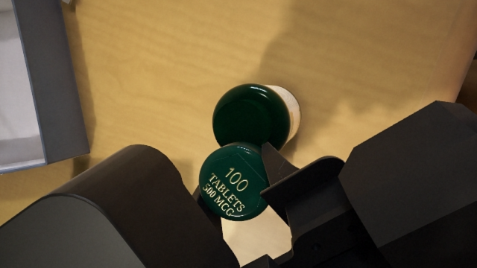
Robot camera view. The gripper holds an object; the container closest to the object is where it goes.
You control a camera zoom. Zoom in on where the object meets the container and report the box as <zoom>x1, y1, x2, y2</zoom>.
<zoom>110, 18, 360, 268</zoom>
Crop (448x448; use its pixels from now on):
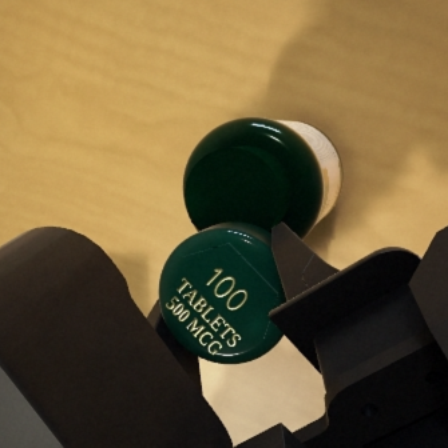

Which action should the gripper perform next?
Move the object 0.31 cm left and 2.68 cm up in the image. Then guide it straight on.
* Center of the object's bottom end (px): [237, 284]
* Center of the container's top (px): [231, 196]
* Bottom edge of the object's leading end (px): [237, 345]
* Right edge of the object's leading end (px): [300, 288]
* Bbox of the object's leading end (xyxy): [176, 221, 300, 346]
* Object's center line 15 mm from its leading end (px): [225, 296]
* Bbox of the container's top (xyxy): [185, 147, 280, 245]
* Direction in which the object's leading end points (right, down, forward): [0.24, -0.11, 0.96]
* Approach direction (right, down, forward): [0.26, -0.12, 0.96]
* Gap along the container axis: 0.45 cm
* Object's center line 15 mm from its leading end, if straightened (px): [224, 296]
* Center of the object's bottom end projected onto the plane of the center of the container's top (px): [240, 281]
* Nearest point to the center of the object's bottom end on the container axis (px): [227, 198]
